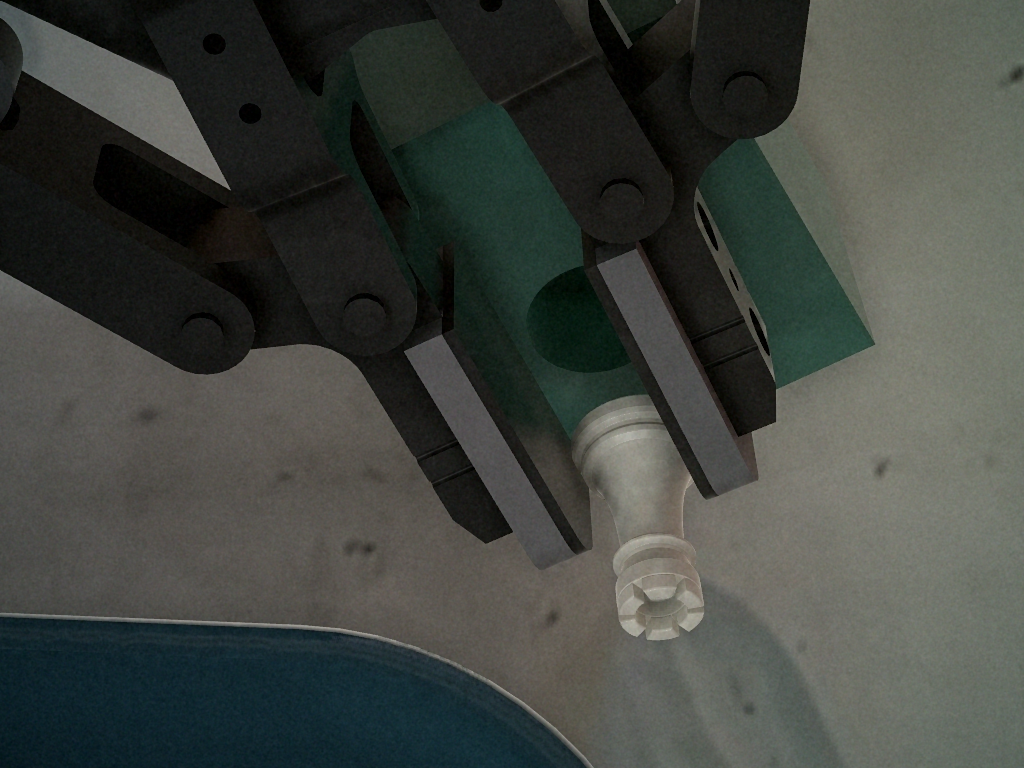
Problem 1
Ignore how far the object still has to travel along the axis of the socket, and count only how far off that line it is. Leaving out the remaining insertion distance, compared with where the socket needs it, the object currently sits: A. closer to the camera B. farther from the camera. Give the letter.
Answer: B
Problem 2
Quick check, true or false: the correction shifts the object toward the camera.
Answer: True
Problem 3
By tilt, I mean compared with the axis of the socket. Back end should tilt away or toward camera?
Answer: toward
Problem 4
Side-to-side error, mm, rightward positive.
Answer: 2.3 mm
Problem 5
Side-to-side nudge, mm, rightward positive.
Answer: -2.3 mm
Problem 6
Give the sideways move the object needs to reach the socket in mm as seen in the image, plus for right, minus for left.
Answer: -2.3 mm
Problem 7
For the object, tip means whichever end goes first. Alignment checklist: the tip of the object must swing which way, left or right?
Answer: left
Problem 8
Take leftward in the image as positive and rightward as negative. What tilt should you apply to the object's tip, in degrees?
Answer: 3°
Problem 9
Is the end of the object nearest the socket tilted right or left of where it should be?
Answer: right
